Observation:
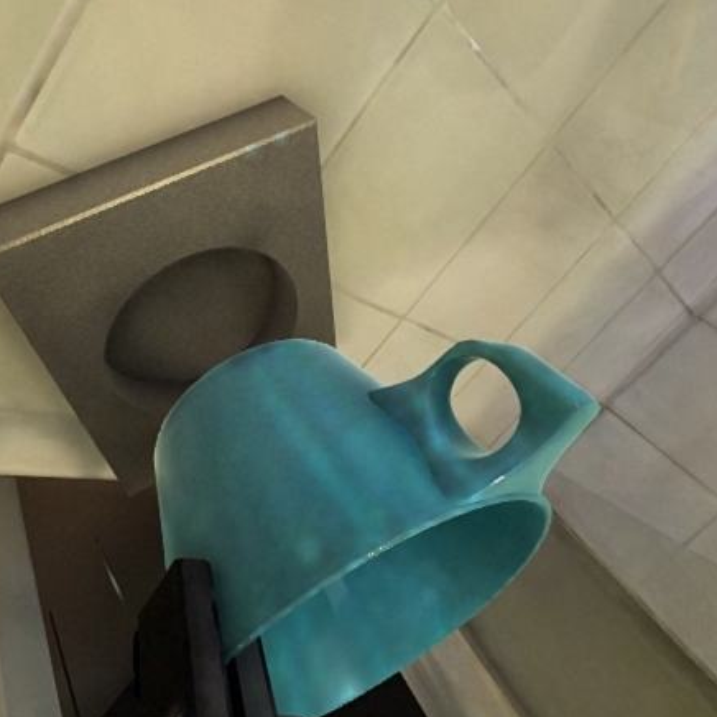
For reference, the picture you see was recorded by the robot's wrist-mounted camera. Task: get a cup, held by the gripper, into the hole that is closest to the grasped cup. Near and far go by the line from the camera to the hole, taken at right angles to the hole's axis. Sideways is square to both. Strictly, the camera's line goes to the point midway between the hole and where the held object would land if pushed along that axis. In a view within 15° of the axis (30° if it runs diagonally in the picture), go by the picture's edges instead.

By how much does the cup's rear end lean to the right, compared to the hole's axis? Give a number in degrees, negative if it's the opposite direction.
-1

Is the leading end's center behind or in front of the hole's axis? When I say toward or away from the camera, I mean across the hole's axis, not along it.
In front

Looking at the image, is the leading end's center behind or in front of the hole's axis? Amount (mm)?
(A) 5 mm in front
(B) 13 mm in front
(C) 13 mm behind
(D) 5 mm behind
A
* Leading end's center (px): [259, 419]
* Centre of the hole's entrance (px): [209, 337]
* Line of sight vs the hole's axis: 48°
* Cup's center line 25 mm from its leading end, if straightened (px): [300, 485]
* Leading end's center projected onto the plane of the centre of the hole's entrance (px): [203, 330]
